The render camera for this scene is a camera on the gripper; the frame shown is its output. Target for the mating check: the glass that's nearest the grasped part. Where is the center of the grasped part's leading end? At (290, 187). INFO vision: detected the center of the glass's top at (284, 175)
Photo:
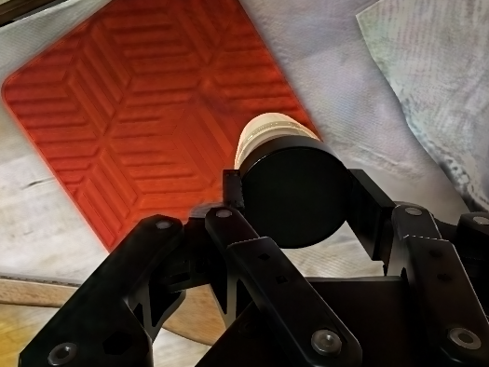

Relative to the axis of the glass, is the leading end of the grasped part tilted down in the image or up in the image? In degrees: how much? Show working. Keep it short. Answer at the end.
Leading end at (290, 187)
10 mm back along its center line: (294, 198)
If it were straight, that would be at (292, 193)
The difference has a component of 5.9 px down in the image
At about 2.33 px/mm, that's 5.9 / 2.33 = 2.5 mm
Its tail end leans asin(2.5 / 10) = 14° that way, so its leading end points up in the image
=> 14 deg up
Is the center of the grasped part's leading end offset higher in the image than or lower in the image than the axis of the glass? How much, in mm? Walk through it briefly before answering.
Leading end at (290, 187), glass at (284, 175)
Gap along the axis ≈ 9.3 mm
Pushed straight on, it lands at (288, 182)
Its miss has a component of 6.7 px down in the image
Scale that way ≈ 2.1 px/mm
Offset = 6.7 / 2.1 = 3.2 mm
=> 3.2 mm lower
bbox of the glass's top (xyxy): [236, 127, 332, 221]
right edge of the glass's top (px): (333, 176)
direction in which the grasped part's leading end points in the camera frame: [-0.03, -0.41, 0.91]
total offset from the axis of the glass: 3.7 mm
